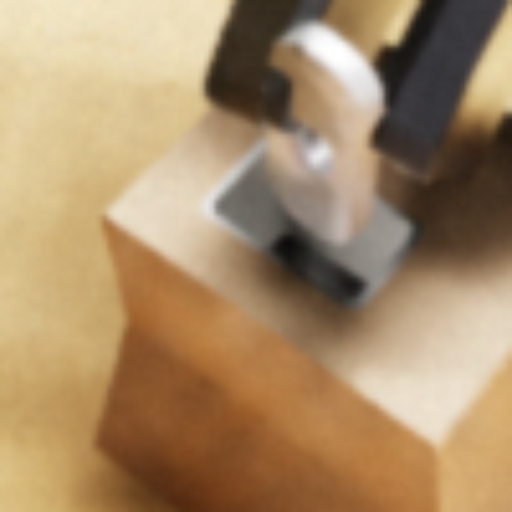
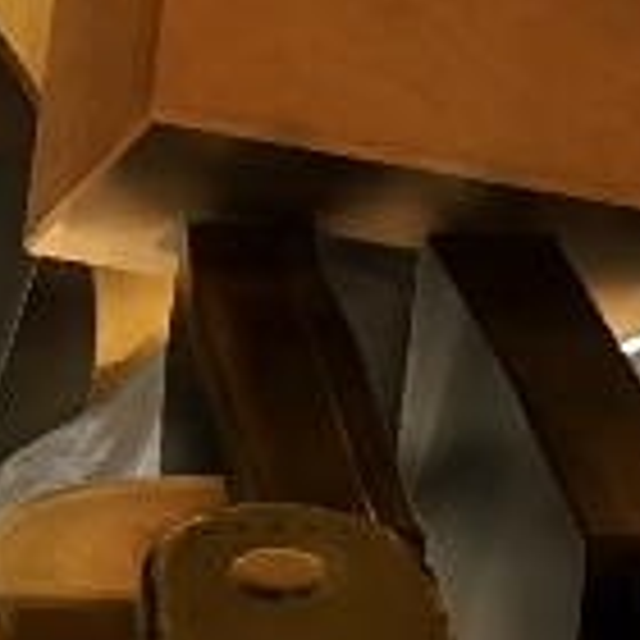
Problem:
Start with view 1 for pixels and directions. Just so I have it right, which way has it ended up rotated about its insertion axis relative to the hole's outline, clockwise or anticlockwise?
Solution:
Clockwise
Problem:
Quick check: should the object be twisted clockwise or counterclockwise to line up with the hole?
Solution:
counterclockwise
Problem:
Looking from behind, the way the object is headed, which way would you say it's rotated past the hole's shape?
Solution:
Clockwise.
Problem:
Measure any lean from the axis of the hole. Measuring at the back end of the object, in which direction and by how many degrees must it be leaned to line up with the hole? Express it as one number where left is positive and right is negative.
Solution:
+6°
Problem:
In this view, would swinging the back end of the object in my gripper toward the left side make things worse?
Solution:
No
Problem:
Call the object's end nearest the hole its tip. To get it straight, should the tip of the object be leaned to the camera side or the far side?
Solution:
Lean it 3° to the camera side.
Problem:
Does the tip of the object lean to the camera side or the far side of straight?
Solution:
It leans to the far side, by 3°.
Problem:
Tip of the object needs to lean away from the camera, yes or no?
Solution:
No
